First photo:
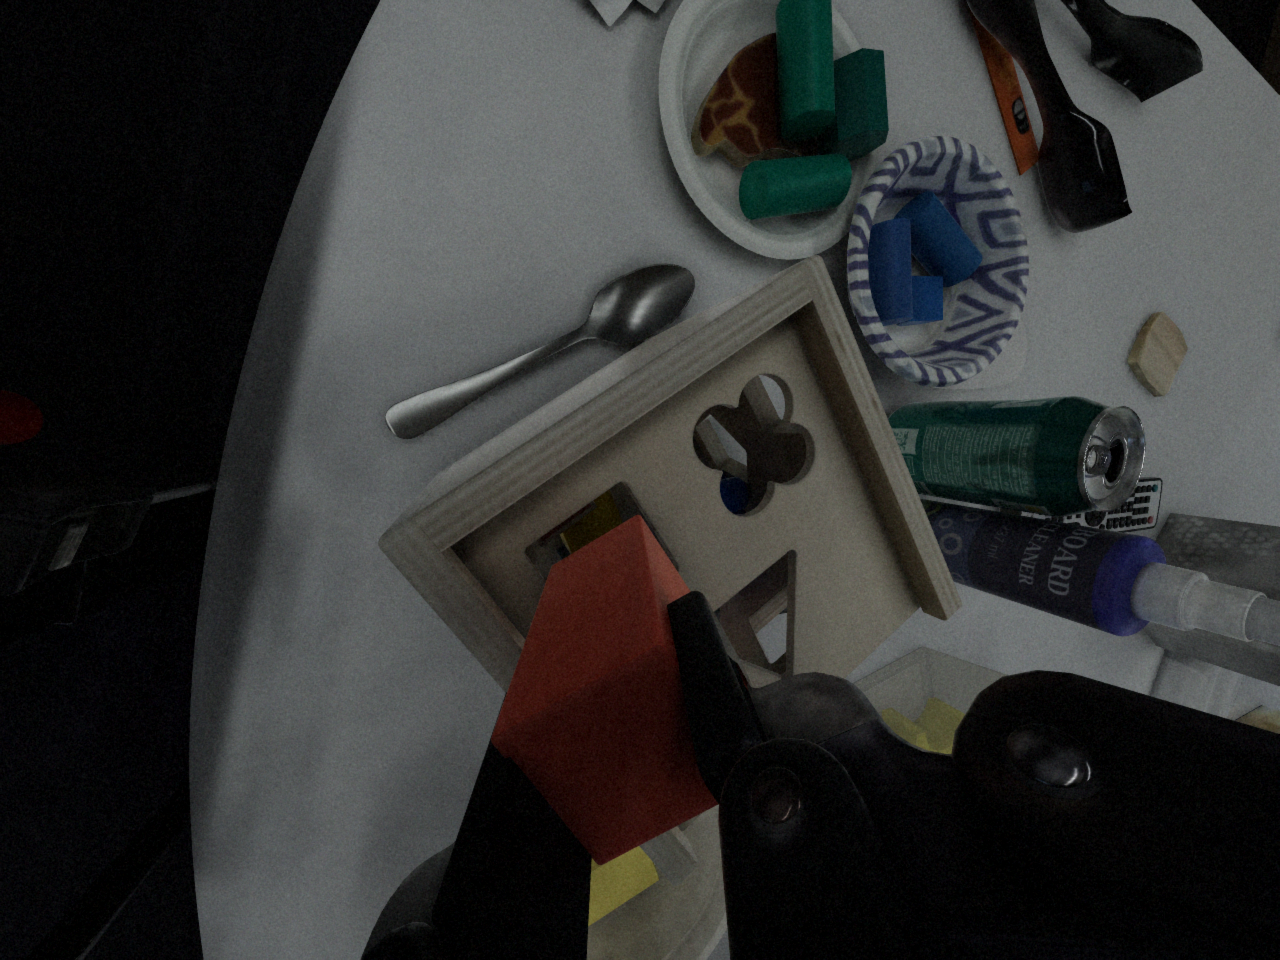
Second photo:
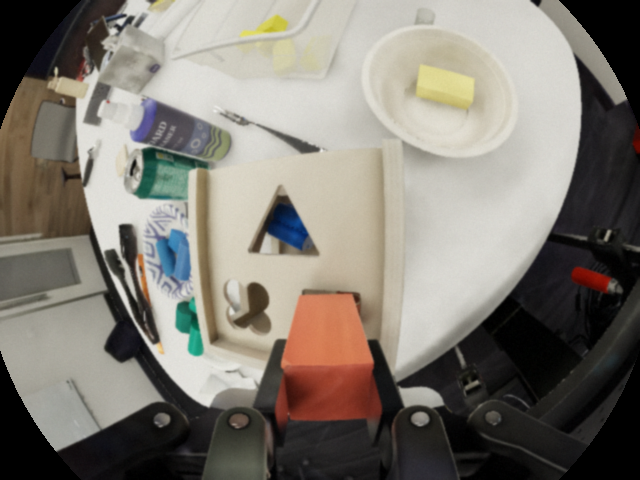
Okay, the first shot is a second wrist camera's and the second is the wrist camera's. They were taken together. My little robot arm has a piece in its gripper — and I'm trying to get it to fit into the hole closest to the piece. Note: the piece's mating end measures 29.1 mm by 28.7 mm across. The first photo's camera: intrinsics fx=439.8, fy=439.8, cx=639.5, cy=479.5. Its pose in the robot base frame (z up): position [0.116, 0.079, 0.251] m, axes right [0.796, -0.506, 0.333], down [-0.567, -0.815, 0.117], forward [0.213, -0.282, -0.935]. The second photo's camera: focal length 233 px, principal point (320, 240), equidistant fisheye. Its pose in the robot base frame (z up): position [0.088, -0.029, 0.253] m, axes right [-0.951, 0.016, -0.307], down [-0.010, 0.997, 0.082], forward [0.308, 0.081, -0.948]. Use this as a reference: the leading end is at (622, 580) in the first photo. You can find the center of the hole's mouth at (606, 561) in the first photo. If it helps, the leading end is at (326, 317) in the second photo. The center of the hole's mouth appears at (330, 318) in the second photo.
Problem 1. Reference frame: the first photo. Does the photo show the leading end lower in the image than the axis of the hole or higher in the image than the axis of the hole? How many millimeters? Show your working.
Leading end at (622, 580), hole at (606, 561)
Gap along the axis ≈ 7.8 mm
Pushed straight in, it lands at (614, 571)
Its miss has a component of 11.0 px down in the image
Scale that way ≈ 3.29 px/mm
Offset = 11.0 / 3.29 = 3.3 mm
So: lower, 3.3 mm

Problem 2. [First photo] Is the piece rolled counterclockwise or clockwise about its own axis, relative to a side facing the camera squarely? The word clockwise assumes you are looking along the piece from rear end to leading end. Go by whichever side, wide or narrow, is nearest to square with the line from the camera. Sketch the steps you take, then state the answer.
Across its leading end, its midline runs from (579, 605) to (666, 553)
Square to the camera, that would run from (570, 581) to (673, 578)
So it's rolled about 32° counterclockwise
So: counterclockwise

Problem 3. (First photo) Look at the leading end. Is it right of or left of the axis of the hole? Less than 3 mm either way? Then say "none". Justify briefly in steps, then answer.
Leading end at (622, 580), hole at (606, 561)
Gap along the axis ≈ 7.8 mm
Pushed straight in, it lands at (614, 571)
Its miss has a component of 8.0 px right
Scale that way ≈ 3.3 px/mm
Offset = 8.0 / 3.3 = 2.4 mm
So: none

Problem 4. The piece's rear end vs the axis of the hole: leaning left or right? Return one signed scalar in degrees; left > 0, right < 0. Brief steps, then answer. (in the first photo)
Leading end at (622, 580)
50 mm back along its center line: (624, 713)
If it were straight, that would be at (708, 675)
The difference has a component of 80.1 px left
At about 5.55 px/mm, that's 80.1 / 5.55 = 14.4 mm
Its rear end leans asin(14.4 / 50) = 17° that way, so its leading end points right
So: 17

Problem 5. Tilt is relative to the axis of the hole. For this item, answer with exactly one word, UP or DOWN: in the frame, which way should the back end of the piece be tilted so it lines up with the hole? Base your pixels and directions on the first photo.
UP

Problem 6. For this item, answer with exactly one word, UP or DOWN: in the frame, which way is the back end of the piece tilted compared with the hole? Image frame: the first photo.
DOWN

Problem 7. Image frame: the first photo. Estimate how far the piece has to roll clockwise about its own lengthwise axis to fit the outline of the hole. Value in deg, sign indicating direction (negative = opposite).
1
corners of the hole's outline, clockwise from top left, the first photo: (521, 551), (623, 478), (681, 570), (590, 642)
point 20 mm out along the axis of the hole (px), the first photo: (627, 584)
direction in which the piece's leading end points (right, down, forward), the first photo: [-0.05, -0.23, 0.97]
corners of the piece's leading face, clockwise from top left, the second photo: (298, 294), (352, 292), (351, 337), (302, 339)
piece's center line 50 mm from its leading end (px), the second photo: (328, 378)
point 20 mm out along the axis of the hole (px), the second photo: (320, 333)
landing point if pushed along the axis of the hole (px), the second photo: (330, 312)
